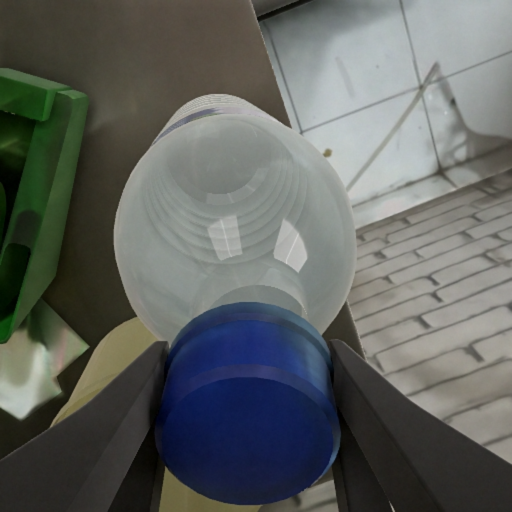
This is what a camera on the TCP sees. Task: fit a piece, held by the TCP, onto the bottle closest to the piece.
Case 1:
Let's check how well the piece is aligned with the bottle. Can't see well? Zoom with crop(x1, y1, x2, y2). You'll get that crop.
crop(10, 180, 300, 470)
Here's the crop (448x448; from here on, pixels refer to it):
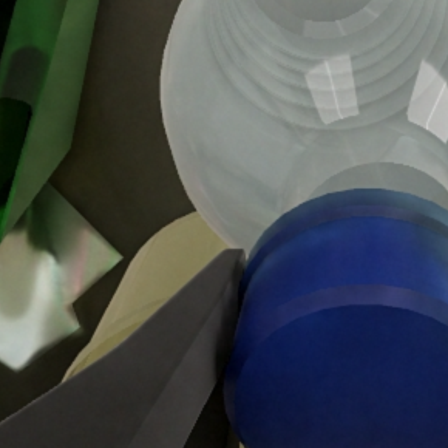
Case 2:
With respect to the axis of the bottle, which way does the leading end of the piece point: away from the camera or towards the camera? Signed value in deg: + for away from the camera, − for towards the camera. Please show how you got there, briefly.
If it were straight, the piece would be seen about 32° from end-on
It's seen about 38° from end-on
Its rear end leans 38 - 32 = 6° away from the camera, so its leading end points towards the camera
So: -6
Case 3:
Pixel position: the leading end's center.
[369, 299]
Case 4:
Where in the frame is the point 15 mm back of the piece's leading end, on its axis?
[367, 379]
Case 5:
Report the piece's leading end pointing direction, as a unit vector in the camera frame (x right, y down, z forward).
[0.01, -0.43, 0.90]
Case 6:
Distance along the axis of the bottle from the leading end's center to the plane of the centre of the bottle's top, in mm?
11.1 mm
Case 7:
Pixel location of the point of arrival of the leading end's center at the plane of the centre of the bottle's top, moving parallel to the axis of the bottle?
[363, 259]
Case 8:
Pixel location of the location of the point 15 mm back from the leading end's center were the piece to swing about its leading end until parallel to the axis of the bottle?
[380, 367]
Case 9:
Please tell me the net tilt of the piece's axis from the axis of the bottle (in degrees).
9
